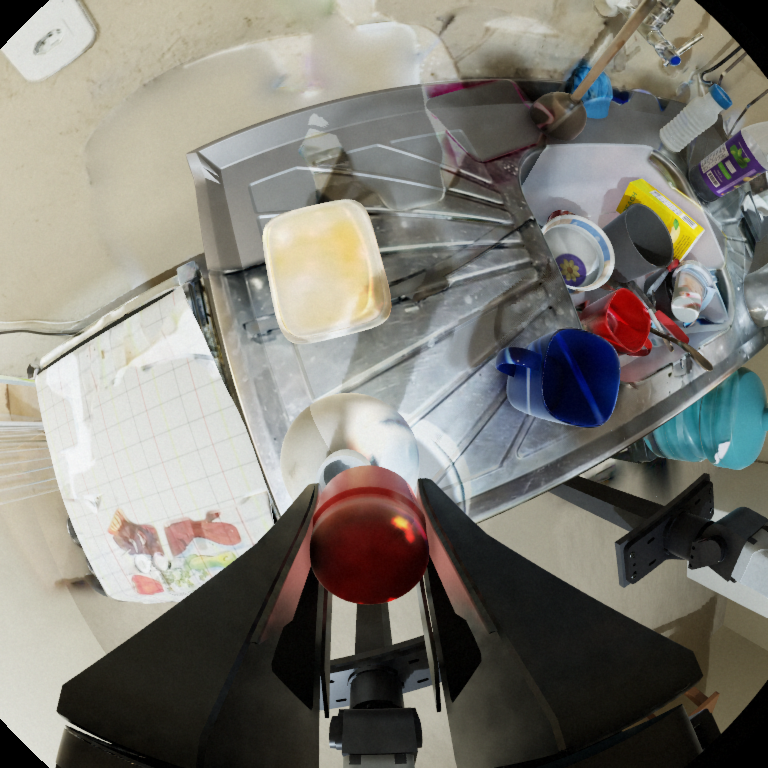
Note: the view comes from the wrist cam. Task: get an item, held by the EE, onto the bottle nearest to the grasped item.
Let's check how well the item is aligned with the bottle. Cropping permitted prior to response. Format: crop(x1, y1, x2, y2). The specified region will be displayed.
crop(290, 430, 480, 620)
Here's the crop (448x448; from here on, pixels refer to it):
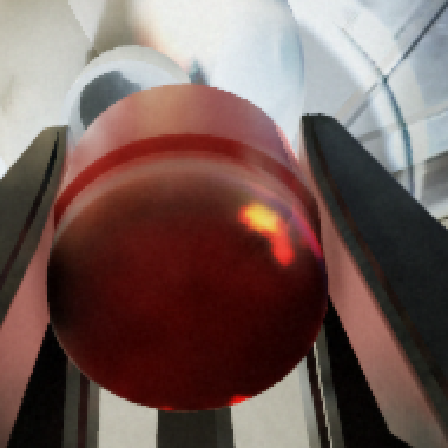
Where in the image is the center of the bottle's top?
(128, 127)
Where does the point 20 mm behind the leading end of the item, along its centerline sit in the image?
(186, 262)
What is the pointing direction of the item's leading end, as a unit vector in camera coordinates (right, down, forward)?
[-0.05, -0.01, 1.00]
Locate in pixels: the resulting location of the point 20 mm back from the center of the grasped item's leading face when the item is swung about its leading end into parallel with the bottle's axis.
(185, 253)
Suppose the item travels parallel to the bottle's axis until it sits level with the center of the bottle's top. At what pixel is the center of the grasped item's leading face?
(184, 124)
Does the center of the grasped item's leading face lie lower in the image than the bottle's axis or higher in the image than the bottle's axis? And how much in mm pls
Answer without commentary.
higher, 1 mm
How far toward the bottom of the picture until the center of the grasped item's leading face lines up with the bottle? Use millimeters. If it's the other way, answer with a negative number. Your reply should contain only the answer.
1
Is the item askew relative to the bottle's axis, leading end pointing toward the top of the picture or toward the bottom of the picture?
up
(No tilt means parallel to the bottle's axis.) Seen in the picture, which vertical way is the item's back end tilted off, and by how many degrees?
Down, 3°
